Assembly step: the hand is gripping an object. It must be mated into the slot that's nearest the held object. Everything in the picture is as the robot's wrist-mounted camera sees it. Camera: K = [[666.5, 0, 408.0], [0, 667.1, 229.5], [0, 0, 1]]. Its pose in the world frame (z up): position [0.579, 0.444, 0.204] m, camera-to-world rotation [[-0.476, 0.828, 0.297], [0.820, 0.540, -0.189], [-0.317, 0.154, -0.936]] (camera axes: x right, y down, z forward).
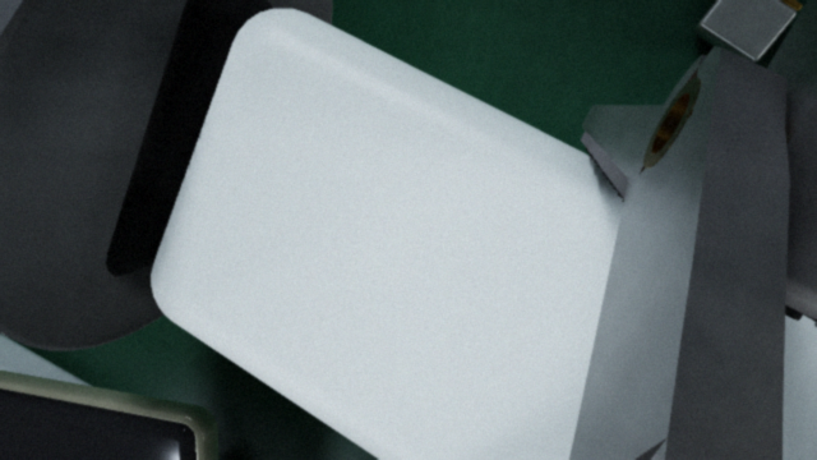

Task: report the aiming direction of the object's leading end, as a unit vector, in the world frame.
[0.07, -1.00, -0.01]

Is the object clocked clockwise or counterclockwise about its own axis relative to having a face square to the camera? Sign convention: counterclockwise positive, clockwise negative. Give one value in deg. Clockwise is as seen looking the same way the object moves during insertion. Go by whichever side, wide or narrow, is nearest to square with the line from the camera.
19.5

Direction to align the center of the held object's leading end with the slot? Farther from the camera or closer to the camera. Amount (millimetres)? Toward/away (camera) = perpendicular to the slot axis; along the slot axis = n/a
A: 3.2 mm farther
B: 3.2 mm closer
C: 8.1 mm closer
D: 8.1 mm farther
D

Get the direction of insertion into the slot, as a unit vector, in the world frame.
[0.09, -1.00, 0.00]

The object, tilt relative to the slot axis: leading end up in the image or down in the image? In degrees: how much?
up, 1.1°

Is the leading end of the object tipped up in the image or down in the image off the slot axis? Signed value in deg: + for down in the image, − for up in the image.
-1.1

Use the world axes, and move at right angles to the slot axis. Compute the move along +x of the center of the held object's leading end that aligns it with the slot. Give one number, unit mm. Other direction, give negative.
2.0

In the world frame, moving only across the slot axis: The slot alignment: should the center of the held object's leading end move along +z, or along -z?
-z
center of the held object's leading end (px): [222, 152]
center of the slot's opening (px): [195, 134]
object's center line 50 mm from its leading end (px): [423, 269]
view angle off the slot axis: 58.4°
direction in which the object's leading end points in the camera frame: [-0.85, -0.48, 0.22]
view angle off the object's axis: 60.6°
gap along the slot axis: 12.6 mm
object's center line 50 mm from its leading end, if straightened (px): [426, 264]
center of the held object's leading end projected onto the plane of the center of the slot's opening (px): [176, 126]
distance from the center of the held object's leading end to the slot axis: 8.1 mm
